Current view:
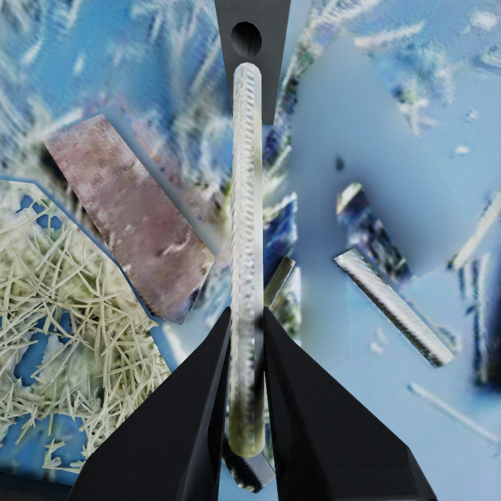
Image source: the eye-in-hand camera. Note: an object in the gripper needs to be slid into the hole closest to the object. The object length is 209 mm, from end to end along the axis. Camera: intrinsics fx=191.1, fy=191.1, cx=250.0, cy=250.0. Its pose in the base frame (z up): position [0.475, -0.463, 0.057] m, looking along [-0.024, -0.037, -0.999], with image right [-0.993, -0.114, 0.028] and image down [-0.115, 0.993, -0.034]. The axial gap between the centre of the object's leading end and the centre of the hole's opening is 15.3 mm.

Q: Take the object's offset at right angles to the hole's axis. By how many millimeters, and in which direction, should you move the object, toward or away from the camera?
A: 7.5 mm toward the camera

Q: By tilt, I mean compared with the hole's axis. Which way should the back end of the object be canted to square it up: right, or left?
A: It should be canted left.

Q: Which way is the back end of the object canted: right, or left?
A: It's canted right.

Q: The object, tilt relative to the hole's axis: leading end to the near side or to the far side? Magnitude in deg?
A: Far side, 6.8 degrees

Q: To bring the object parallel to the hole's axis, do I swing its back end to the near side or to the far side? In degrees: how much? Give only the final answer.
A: Far side, 6.8 degrees

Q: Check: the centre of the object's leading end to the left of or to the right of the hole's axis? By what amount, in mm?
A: Right, 3.5 mm

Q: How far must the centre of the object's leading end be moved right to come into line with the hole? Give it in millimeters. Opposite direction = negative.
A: -3.5

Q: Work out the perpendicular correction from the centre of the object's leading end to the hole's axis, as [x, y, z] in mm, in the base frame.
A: [2.6, 0.0, 7.9]

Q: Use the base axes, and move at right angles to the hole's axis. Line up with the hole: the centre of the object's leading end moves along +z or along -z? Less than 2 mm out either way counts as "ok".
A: +z

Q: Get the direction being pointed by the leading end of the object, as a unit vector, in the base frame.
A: [0.11, -0.99, -0.11]

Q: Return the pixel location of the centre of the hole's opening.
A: [246, 41]

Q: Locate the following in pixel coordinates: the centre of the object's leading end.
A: [247, 77]

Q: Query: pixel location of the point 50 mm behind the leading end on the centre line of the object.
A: [247, 148]

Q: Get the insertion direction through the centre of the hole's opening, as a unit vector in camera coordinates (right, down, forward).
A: [0.11, -0.99, 0.04]

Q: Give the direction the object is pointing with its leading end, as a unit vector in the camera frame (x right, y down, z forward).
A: [0.00, -0.99, 0.14]

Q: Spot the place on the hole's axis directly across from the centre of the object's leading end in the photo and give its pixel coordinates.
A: [243, 65]

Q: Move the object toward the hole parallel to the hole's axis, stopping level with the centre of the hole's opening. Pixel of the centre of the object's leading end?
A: [250, 55]
